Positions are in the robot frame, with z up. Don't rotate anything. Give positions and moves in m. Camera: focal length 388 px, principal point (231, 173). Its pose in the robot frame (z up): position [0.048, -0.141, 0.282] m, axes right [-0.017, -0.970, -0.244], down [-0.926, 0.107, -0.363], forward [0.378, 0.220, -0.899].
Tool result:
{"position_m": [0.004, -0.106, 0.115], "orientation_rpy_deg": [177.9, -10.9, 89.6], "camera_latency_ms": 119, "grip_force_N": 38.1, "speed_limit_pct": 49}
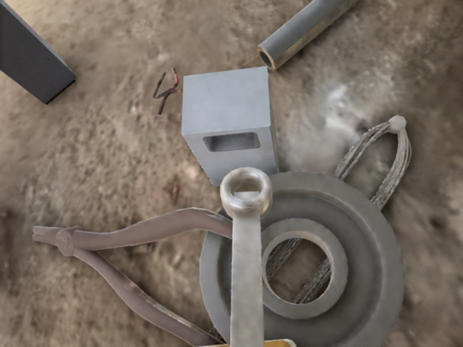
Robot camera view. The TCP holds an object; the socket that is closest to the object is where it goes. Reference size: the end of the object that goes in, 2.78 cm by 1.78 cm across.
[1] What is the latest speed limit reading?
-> 49%

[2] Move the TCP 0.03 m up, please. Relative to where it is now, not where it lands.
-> [0.000, 0.000, 0.030]
